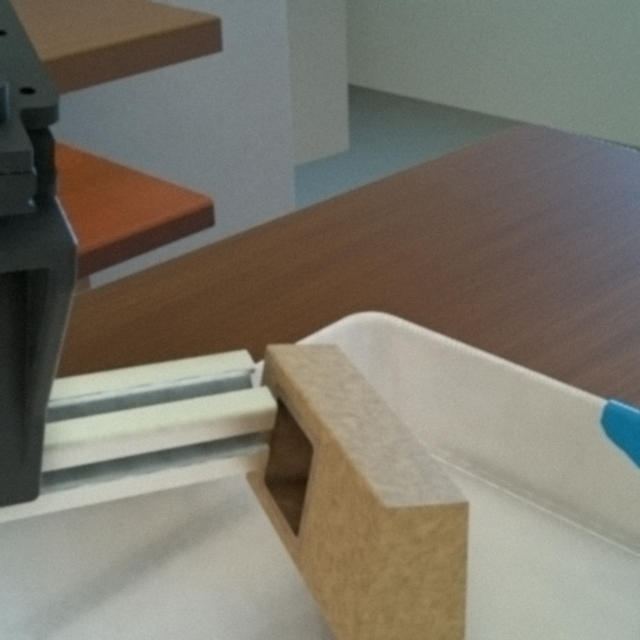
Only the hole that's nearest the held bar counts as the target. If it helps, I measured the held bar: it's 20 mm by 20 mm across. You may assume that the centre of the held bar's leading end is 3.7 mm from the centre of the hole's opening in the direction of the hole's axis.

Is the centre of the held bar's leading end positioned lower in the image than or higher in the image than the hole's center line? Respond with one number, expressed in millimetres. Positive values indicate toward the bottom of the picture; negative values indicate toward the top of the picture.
-13
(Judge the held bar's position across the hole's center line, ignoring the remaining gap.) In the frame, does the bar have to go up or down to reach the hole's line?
It has to go down in the frame.
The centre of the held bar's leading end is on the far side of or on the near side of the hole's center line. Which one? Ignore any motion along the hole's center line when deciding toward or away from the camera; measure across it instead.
far side
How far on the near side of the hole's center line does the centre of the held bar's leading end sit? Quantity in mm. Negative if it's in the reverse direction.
-9
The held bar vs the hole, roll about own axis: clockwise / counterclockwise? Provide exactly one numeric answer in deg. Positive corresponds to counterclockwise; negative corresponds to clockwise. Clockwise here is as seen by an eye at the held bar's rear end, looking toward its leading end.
-13.5
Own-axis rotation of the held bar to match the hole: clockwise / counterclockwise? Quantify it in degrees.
13.5 degrees counterclockwise
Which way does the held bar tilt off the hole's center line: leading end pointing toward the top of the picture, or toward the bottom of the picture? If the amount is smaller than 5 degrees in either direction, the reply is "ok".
up
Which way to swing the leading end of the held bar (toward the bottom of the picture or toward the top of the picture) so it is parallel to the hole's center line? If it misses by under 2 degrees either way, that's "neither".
down
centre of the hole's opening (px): (287, 465)
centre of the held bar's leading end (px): (255, 409)
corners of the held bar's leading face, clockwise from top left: (245, 347), (277, 406), (266, 470), (235, 411)
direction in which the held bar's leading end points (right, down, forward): [0.90, -0.14, 0.41]
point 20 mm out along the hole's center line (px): (200, 470)
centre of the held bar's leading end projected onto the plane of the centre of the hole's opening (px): (270, 408)
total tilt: 7.5 degrees
